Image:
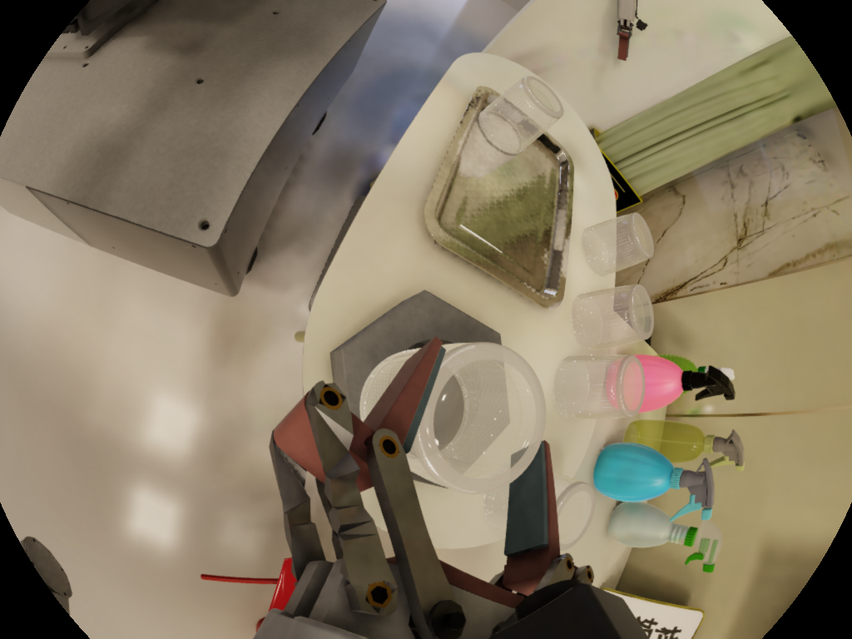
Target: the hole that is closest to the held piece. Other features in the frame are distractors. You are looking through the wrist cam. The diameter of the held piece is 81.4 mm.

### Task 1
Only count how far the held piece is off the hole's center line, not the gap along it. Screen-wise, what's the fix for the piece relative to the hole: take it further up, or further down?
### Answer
Take it further up on the screen.
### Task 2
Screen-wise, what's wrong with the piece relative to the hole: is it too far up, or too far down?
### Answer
It's too far down on the screen.
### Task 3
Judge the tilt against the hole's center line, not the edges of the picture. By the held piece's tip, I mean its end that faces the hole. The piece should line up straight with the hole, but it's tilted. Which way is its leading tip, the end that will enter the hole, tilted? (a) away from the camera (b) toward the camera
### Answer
a
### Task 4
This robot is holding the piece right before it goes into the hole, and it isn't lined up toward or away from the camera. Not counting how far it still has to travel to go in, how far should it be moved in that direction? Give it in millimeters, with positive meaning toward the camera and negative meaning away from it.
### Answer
-20.4 mm
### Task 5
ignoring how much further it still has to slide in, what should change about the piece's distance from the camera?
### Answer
make it farther
